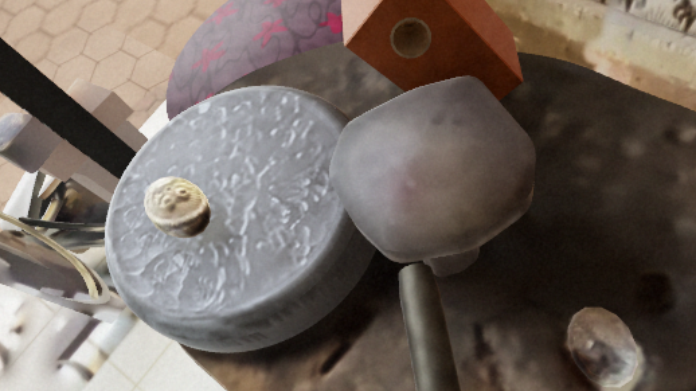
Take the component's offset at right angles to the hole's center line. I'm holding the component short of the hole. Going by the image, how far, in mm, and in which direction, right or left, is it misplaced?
6 mm, left
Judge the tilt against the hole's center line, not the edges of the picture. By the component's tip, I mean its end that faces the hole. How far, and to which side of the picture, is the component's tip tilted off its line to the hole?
5° to the left
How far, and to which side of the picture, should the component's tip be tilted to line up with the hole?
5° to the right
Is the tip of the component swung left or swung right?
It's swung left.
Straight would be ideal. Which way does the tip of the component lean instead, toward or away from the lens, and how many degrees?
Away from the lens, 3°
